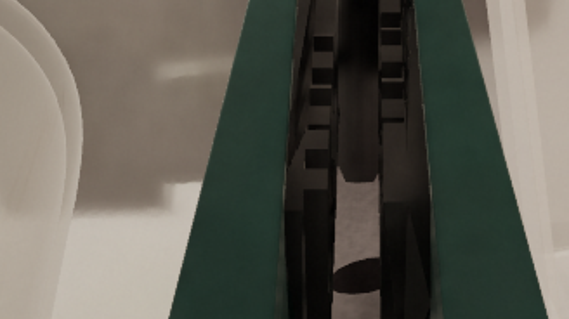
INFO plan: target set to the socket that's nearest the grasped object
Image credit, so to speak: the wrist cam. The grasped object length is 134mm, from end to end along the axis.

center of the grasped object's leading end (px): (360, 181)
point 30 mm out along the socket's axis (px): (330, 80)
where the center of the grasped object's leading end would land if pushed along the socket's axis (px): (370, 234)
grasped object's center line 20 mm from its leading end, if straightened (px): (336, 52)
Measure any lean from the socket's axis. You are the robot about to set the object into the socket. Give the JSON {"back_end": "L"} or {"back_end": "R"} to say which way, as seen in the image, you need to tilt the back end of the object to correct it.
{"back_end": "L"}
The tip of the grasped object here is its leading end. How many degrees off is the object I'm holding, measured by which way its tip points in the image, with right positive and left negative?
-9.0°
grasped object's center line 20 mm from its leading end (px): (359, 39)
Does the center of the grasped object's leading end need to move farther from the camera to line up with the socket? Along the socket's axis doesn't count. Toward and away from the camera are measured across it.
no
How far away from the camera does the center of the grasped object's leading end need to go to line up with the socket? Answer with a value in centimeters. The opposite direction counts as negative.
-0.8
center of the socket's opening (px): (368, 275)
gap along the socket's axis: 0.9 cm
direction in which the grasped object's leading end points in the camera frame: [-0.01, 0.96, 0.29]
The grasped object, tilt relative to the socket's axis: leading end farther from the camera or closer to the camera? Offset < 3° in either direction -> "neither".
closer
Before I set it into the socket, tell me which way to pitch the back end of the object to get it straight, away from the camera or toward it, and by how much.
Toward the camera by 7.7°
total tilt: 11.8°
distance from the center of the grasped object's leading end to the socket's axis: 0.8 cm
